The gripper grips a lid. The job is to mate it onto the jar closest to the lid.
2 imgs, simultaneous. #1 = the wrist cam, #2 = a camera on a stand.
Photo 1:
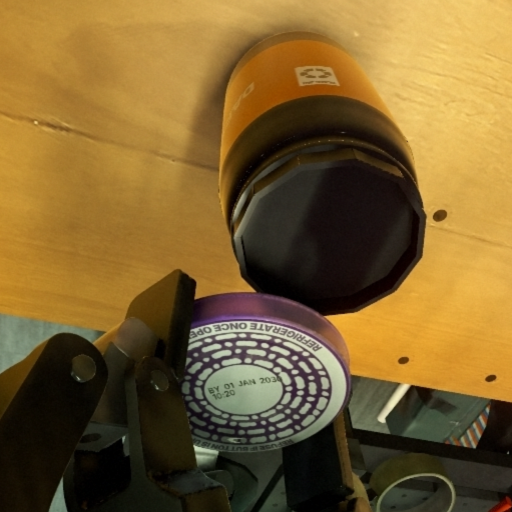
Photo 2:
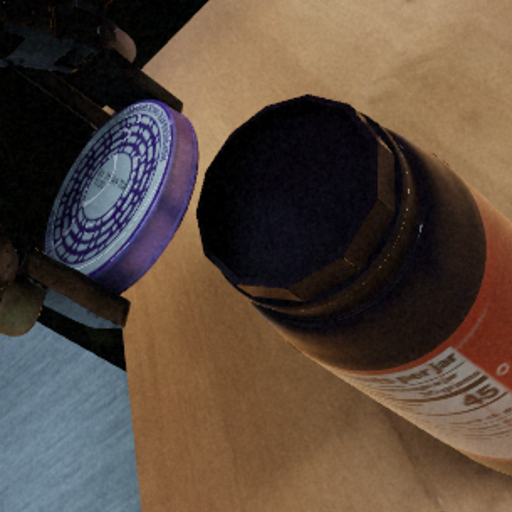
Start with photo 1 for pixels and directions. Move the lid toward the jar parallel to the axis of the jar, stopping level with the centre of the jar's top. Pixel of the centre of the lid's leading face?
(244, 328)

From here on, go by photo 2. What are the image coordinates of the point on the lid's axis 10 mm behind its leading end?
(102, 182)

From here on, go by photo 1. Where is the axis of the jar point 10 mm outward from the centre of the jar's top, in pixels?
(335, 267)

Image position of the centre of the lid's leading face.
(244, 369)

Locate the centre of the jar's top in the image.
(330, 247)

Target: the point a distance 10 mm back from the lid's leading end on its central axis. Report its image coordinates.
(243, 395)

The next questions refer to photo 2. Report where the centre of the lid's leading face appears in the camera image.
(125, 197)

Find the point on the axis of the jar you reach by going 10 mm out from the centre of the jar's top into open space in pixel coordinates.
(250, 163)

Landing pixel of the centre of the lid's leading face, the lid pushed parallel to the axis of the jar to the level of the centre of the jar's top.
(165, 223)

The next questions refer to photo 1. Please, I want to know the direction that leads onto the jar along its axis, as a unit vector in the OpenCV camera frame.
[-0.06, -0.61, 0.79]

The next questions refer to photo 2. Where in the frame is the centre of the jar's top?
(274, 181)

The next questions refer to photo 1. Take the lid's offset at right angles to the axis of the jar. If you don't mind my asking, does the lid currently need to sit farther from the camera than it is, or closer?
closer

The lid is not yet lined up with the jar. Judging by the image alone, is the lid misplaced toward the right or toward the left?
Toward the left

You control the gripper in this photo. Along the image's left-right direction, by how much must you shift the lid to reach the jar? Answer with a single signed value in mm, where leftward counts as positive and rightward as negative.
-30.9 mm

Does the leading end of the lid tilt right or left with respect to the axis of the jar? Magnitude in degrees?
Right, 1°

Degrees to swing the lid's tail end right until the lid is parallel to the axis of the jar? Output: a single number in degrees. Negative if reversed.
+1

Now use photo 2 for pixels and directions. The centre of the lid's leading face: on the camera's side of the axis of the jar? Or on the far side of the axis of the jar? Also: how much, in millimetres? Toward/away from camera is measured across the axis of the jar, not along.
Far side, 31.6 mm

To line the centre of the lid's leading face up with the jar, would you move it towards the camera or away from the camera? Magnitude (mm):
Towards, 31.6 mm
